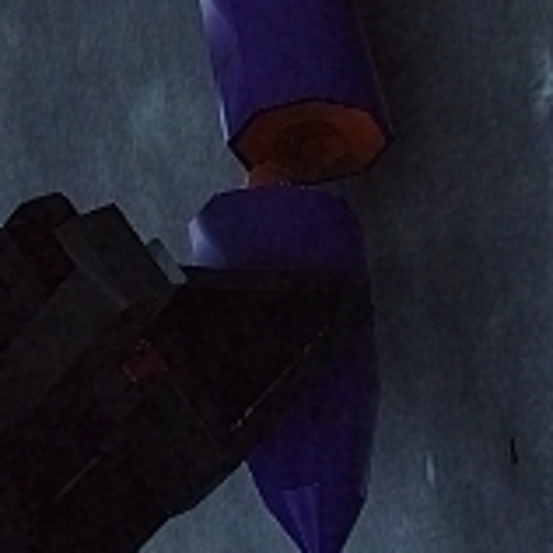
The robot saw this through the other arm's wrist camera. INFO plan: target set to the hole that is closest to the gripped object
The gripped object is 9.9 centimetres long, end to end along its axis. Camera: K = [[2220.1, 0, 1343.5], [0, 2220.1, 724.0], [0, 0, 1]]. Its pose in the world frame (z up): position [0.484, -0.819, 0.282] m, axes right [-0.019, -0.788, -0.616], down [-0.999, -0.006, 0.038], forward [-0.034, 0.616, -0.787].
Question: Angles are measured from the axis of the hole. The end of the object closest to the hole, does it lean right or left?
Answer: It leans right.
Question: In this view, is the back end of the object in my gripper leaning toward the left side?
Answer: Yes
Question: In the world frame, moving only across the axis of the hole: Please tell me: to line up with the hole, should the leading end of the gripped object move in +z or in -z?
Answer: -z
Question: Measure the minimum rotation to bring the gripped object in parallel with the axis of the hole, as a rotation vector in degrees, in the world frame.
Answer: [2, -3, 3]
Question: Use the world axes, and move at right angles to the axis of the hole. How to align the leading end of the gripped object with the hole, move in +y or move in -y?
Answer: -y
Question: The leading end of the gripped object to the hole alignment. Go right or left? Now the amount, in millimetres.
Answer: Right, 10 mm
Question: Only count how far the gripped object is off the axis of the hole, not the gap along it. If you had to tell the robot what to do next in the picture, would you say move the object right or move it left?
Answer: I'd say move it right.
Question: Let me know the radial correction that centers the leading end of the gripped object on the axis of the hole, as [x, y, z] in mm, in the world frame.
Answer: [3.1, -7.4, -7.2]
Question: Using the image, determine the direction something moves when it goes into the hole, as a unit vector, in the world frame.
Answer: [0.91, 0.41, -0.02]
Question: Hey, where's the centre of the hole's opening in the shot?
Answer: (312, 142)
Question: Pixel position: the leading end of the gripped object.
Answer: (269, 167)
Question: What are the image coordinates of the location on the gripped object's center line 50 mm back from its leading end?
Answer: (296, 360)
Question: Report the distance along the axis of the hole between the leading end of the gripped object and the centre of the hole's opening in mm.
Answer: 3 mm
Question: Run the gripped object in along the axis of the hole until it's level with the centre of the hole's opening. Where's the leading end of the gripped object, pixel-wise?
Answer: (266, 155)
